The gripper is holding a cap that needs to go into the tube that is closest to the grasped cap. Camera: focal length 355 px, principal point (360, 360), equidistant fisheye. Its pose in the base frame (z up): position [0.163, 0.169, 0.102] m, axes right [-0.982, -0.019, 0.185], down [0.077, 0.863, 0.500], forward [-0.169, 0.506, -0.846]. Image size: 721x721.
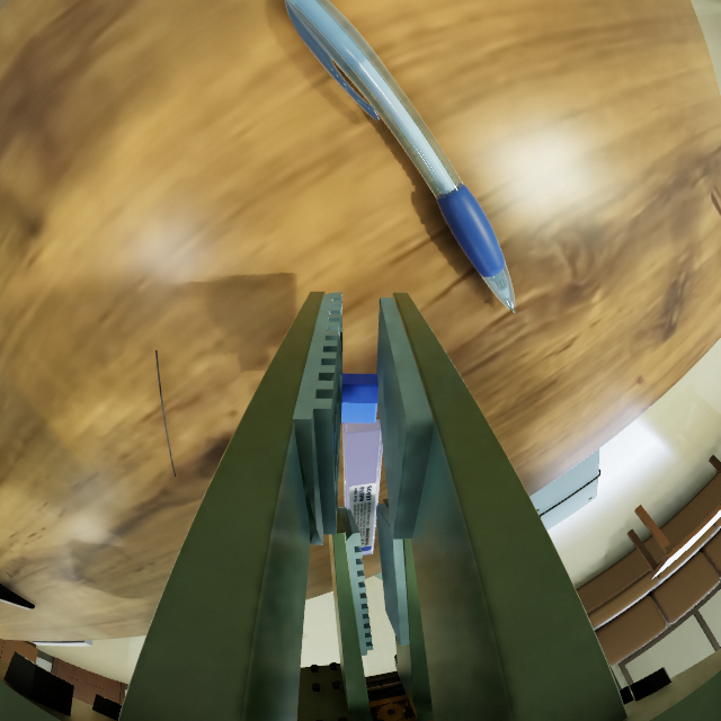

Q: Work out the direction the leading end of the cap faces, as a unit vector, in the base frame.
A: [-0.01, 1.00, -0.06]
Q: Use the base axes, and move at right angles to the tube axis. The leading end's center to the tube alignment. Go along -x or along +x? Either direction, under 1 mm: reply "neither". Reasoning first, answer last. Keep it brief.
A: Move right ≈ 1.5 mm, along [-0.98, -0.01, 0.20]
Move farther from the camera ≈ 1.7 mm, along [-0.20, -0.02, -0.98]
x: 1.5 × -0.98 + 1.7 × -0.2 = -1.8 mm
Final answer: -x
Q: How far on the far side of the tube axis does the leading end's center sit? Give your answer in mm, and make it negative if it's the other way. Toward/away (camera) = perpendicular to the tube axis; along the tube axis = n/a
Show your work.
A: Leading end at (357, 418), tube at (363, 426)
Gap along the axis ≈ 4.2 mm
Pushed straight in, it lands at (357, 430)
Its miss has a component of 4.5 px closer to the camera
Scale that way ≈ 2.56 px/mm
Offset = 4.5 / 2.56 = 1.8 mm
Final answer: -1.8
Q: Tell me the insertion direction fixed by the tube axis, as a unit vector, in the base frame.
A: [-0.01, 1.00, -0.02]
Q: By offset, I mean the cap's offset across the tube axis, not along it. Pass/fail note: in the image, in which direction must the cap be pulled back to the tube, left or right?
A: Right
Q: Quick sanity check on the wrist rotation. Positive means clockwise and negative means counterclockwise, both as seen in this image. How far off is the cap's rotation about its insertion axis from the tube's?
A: 10°
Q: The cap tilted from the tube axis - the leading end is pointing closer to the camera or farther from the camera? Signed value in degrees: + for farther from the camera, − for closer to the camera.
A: 3
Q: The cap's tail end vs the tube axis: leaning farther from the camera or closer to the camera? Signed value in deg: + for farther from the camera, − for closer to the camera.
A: -3
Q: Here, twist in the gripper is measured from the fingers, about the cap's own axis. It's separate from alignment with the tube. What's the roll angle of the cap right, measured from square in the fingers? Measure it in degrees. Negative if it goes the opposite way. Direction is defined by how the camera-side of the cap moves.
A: 0
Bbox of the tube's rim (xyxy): [344, 419, 382, 433]
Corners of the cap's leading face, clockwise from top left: (339, 413), (375, 414), (376, 423), (338, 423)
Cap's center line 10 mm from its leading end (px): (358, 388)
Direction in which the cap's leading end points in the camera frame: [-0.02, 0.83, 0.56]
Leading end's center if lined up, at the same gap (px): (363, 414)
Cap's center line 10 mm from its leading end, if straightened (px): (357, 386)
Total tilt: 3°
